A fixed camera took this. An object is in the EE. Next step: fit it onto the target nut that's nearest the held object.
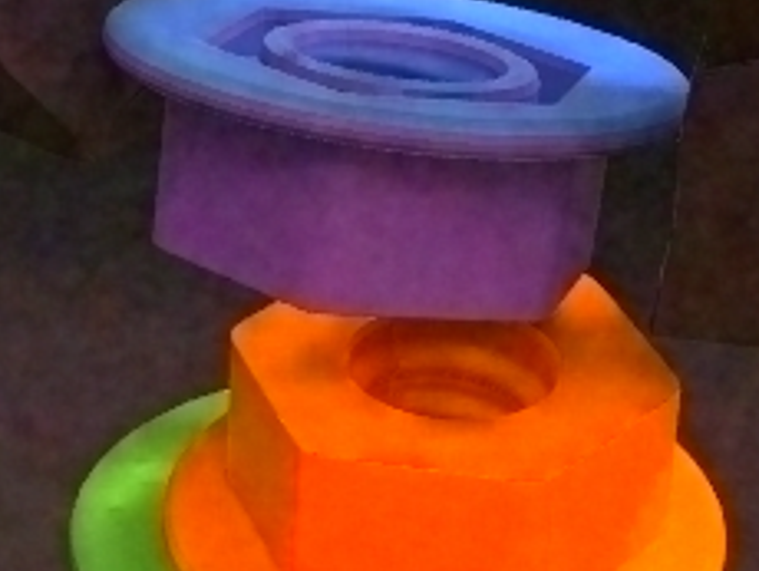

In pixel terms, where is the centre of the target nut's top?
(453, 356)
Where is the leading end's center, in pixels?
(374, 253)
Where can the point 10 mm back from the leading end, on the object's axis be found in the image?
(395, 91)
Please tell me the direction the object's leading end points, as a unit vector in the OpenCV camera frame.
[-0.12, 0.94, 0.32]
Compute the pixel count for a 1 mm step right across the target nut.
16.9
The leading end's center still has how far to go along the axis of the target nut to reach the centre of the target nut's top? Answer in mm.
4.4 mm
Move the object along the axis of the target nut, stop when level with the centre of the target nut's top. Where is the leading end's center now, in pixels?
(371, 317)
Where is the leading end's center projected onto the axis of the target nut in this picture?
(457, 292)
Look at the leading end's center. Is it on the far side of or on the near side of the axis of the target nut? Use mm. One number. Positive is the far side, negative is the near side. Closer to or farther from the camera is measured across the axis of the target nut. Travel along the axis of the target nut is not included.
4.0
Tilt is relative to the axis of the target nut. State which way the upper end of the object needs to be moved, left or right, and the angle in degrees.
Left, 4 degrees
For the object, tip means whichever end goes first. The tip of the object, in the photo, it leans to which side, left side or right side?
left
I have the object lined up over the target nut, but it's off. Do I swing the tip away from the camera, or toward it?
Away from the camera.
